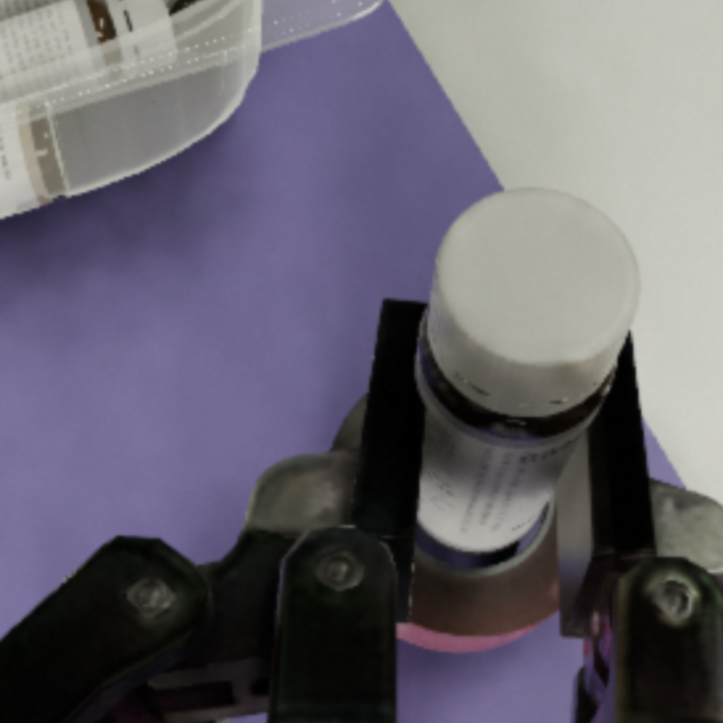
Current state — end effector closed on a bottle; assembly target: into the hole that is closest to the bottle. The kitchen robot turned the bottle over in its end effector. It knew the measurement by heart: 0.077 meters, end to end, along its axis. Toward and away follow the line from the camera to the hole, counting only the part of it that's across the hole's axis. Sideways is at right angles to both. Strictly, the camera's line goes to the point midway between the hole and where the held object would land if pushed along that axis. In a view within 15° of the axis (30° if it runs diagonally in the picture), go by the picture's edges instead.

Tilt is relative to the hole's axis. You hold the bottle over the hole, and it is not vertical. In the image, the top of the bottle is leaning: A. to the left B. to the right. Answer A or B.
A
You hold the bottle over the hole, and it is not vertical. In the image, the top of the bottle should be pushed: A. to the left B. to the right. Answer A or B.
B
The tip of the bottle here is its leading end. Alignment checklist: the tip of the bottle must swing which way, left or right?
left
